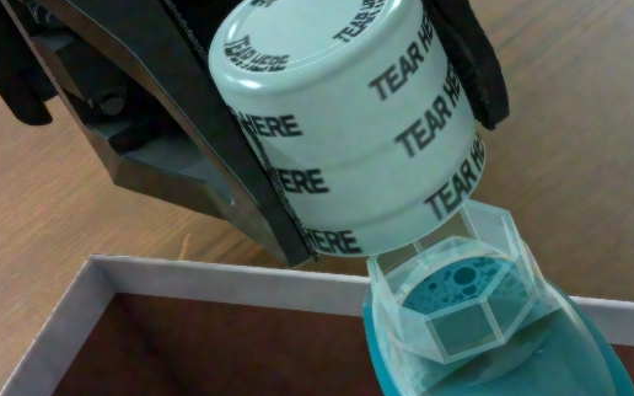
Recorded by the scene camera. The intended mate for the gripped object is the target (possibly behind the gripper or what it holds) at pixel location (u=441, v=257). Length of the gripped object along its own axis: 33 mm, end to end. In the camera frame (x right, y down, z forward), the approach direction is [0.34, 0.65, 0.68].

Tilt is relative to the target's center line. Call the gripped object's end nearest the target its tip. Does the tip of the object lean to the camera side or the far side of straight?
It leans to the camera side, by 6°.

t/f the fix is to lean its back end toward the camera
true

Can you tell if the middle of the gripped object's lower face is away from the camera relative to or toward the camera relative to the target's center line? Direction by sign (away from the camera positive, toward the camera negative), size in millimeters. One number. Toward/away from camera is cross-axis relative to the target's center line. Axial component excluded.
-3.5

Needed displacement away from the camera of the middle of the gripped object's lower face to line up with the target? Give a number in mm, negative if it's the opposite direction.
3.5
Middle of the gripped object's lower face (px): (388, 188)
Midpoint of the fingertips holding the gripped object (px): (398, 176)
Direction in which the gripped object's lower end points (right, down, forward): [0.36, 0.71, 0.60]
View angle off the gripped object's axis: 55°
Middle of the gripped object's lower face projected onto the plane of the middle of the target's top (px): (432, 278)
